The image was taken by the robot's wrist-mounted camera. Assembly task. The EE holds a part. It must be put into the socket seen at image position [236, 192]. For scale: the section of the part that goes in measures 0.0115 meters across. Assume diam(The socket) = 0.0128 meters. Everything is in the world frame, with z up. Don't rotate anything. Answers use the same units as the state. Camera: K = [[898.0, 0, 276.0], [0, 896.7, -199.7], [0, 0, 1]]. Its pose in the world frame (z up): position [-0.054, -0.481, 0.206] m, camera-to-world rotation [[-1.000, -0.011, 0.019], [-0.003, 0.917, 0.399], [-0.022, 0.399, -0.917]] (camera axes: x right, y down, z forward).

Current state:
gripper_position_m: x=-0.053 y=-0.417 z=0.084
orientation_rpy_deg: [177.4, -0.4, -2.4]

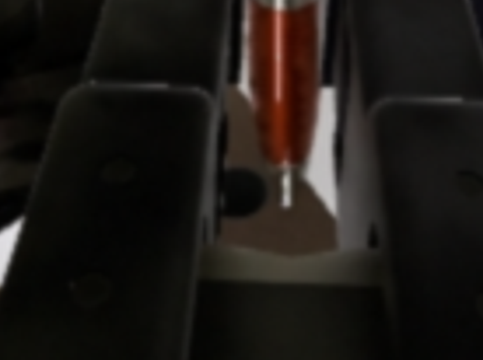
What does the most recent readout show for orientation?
[177.4, -0.4, -2.4]
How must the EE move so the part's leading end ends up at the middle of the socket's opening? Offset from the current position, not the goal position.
x=0.010 y=0.009 z=-0.010
